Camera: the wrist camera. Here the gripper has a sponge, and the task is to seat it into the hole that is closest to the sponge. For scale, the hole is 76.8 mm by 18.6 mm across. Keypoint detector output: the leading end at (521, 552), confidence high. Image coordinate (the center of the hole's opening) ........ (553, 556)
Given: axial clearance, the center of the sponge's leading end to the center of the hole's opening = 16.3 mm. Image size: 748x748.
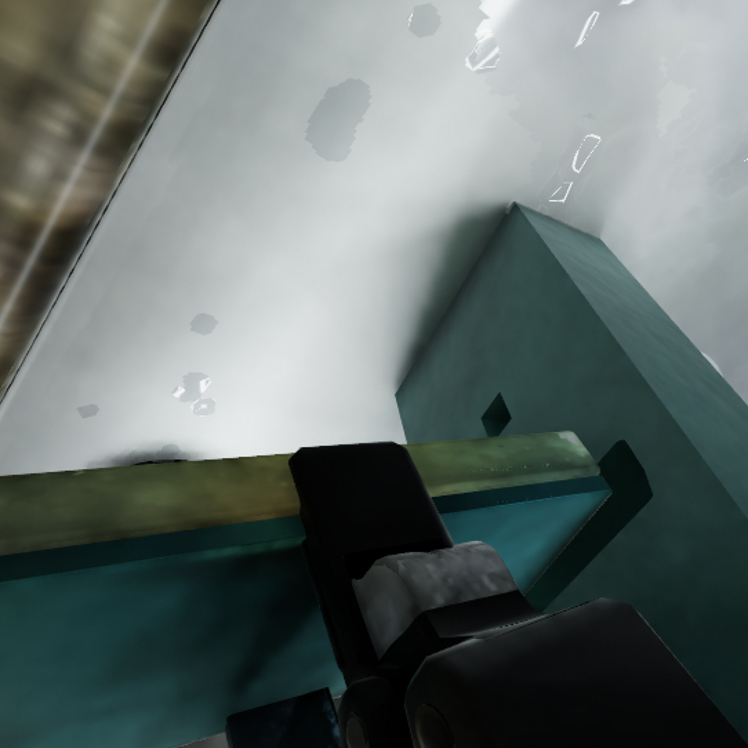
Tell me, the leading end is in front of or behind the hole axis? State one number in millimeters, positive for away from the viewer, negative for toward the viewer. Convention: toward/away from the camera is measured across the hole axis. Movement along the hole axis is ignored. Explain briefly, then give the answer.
Leading end at (521, 552), hole at (553, 556)
Gap along the axis ≈ 16.3 mm
Pushed straight in, it lands at (570, 559)
Its miss has a component of 17.6 px toward the viewer
Scale that way ≈ 2.52 px/mm
Offset = 17.6 / 2.52 = 7.0 mm
=> -7.0
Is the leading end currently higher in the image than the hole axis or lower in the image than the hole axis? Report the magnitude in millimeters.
lower, 0.2 mm
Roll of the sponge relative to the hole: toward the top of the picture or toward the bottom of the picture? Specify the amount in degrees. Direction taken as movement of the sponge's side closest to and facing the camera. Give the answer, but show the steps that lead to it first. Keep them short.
Across its leading end, its midline runs from (505, 524) to (537, 582)
Matched to the hole, that would run from (505, 525) to (538, 581)
So it's rolled about 2° toward the bottom of the picture
=> down, 2°
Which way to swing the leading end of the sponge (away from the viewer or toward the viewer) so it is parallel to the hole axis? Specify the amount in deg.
toward, 3°
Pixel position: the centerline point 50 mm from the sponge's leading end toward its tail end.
(339, 590)
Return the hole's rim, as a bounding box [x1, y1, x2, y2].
[474, 435, 658, 664]
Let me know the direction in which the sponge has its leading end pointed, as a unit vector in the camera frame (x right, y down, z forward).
[0.84, 0.03, 0.54]
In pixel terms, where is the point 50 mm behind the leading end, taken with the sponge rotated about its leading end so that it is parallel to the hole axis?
(338, 526)
